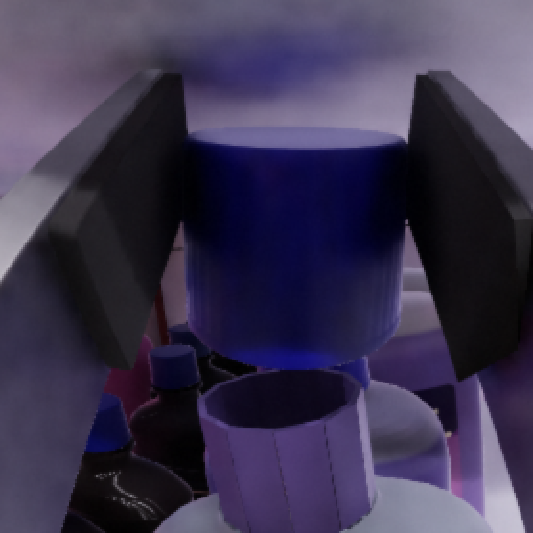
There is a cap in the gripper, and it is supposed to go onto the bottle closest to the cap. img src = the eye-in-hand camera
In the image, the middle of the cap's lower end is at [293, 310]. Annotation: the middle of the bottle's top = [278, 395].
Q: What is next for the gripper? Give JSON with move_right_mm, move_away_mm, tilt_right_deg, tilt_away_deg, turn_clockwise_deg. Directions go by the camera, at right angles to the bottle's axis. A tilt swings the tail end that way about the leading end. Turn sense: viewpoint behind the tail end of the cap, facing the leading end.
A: {"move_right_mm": -5.3, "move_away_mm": 4.3, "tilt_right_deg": -7, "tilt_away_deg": 16, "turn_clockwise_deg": 0}
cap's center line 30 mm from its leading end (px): [295, 152]
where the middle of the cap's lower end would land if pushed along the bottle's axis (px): [306, 400]
